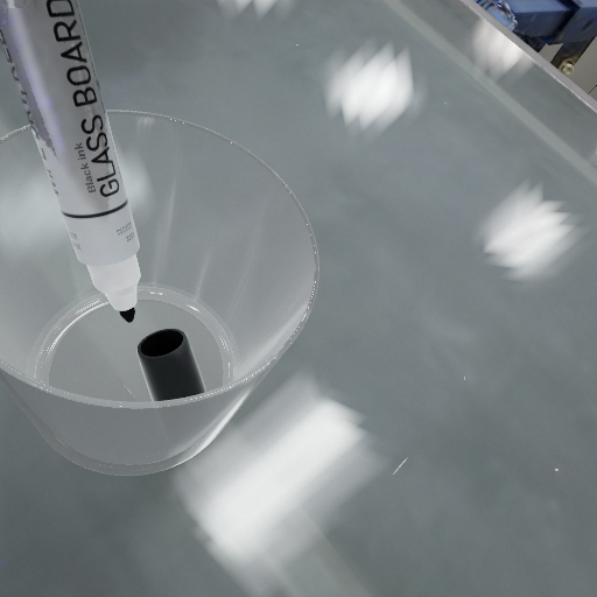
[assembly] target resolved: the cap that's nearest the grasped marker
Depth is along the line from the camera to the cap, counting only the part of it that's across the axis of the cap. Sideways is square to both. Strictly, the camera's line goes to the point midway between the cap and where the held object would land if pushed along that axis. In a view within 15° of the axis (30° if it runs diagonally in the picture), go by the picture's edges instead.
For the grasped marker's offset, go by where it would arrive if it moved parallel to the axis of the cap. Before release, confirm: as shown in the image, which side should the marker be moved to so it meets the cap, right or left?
Right
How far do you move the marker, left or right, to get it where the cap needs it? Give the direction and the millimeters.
7 mm right
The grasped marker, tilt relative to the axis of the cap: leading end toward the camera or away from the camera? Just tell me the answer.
Away
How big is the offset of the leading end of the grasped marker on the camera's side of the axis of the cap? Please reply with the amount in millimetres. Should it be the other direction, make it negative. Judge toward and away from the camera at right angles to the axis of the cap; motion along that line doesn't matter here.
1
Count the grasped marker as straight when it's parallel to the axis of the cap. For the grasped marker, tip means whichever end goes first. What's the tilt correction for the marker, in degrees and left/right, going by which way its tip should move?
3° right
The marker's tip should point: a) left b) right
b
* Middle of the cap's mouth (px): (161, 342)
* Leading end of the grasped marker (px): (130, 321)
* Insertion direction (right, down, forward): [0.10, 0.84, 0.53]
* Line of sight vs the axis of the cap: 57 degrees
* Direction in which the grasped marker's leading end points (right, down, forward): [0.01, 0.81, 0.59]
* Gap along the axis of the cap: 11 mm
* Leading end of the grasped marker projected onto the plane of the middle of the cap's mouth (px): (141, 351)
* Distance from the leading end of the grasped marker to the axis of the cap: 7 mm
